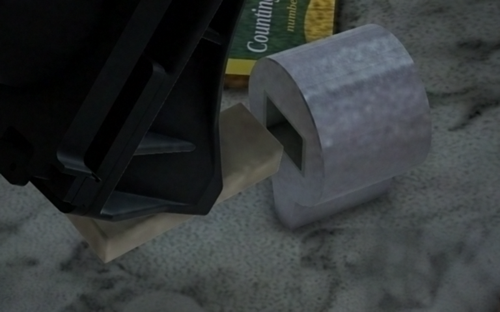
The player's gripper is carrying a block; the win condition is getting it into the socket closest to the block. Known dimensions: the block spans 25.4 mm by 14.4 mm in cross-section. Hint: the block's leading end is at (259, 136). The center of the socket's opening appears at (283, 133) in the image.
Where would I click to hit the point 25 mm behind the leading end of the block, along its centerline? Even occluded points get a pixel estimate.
(204, 164)

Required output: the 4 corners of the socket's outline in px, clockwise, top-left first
(266, 95), (302, 138), (301, 171), (266, 128)

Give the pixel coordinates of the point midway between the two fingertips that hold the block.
(189, 178)

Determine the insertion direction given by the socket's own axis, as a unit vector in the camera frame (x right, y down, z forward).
[0.89, -0.31, 0.34]

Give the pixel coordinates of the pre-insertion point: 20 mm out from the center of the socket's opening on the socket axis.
(234, 150)

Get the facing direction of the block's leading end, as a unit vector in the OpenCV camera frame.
[0.78, -0.40, 0.48]

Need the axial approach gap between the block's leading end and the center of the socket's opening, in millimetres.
9.7

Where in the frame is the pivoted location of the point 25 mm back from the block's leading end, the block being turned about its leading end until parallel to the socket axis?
(197, 157)

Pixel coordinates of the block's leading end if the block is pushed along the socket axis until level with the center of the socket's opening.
(283, 128)

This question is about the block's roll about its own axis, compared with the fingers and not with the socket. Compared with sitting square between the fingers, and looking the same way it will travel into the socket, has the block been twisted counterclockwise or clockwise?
clockwise

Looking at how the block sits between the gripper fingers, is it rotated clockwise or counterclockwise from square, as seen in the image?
Clockwise

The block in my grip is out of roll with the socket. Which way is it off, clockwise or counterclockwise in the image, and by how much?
Clockwise, by 11°.

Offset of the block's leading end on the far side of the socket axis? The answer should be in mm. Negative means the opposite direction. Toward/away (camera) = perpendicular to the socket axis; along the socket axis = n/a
-1.1

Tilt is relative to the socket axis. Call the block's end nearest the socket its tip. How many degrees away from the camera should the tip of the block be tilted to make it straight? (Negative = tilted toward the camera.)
-9°

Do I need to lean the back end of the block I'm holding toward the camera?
No.

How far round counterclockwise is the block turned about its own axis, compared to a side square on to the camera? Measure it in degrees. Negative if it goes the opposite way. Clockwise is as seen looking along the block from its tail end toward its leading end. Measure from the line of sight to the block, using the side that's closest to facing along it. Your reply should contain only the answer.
+31

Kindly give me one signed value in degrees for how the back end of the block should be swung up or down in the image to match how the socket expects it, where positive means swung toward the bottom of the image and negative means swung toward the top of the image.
-7°

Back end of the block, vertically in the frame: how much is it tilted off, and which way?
7°, down
